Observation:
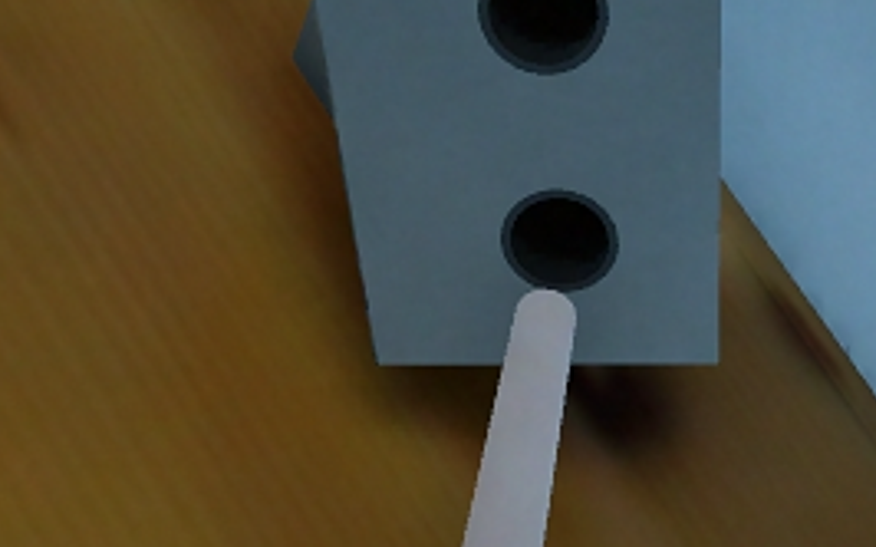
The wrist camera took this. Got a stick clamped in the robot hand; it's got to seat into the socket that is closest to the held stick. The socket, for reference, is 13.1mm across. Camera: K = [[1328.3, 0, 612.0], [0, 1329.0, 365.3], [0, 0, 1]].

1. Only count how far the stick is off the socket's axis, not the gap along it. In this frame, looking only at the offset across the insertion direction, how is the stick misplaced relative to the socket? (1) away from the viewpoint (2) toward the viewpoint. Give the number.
2
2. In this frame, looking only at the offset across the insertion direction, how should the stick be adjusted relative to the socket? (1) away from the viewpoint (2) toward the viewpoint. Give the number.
1
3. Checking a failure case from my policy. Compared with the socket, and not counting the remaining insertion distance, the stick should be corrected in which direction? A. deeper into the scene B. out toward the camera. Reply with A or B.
A
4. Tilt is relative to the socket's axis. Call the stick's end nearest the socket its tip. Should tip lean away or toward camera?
toward
